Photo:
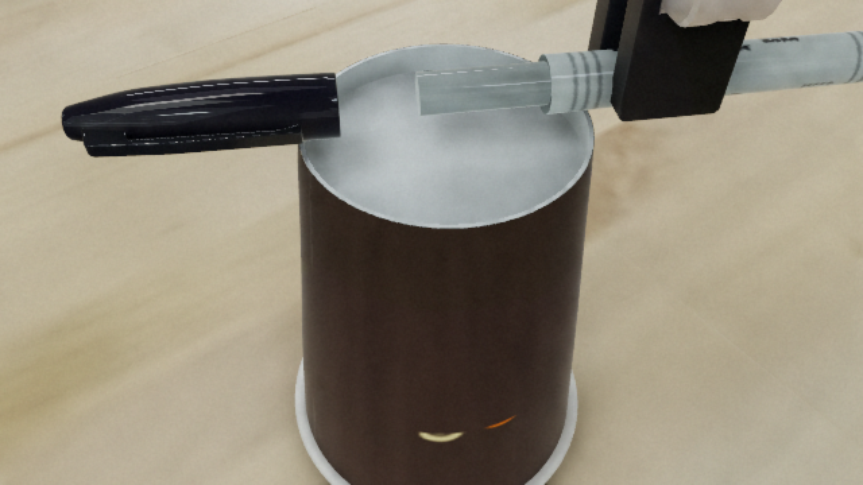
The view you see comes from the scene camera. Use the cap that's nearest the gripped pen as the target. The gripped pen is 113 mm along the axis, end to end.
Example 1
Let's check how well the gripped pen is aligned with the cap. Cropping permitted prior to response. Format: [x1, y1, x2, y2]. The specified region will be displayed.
[270, 0, 600, 330]
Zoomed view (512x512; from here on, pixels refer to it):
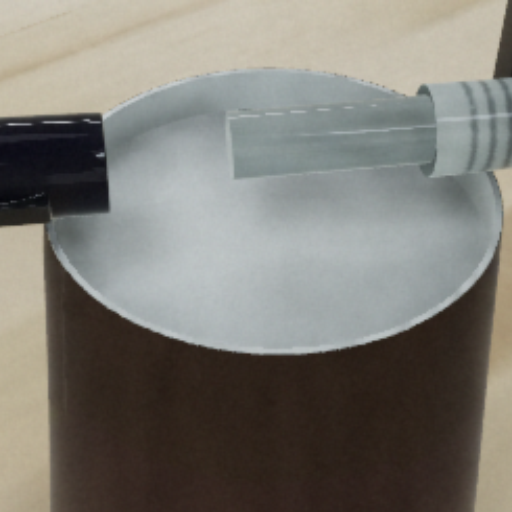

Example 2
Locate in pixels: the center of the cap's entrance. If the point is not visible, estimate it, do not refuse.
(106, 163)

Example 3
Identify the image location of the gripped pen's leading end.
(229, 146)

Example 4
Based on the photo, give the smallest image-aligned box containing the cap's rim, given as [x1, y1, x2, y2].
[103, 121, 110, 204]

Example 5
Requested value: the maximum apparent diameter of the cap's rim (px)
83 px

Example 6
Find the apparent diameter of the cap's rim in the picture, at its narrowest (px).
1 px

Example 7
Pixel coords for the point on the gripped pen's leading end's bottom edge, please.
(232, 180)

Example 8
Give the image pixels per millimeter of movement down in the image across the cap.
8.0

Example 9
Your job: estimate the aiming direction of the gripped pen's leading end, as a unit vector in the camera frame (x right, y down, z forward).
[-0.99, 0.10, -0.08]

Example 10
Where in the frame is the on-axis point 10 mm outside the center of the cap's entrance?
(185, 158)

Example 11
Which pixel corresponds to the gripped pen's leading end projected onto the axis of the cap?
(233, 155)

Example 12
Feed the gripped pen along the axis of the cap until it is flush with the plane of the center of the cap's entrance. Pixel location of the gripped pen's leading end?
(105, 154)

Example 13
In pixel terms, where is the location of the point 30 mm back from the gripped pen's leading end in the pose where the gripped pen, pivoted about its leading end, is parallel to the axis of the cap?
(448, 132)

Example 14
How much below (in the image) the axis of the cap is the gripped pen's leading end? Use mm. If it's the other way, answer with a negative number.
-1.1

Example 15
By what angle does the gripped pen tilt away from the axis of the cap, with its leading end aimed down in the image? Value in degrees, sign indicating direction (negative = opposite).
1
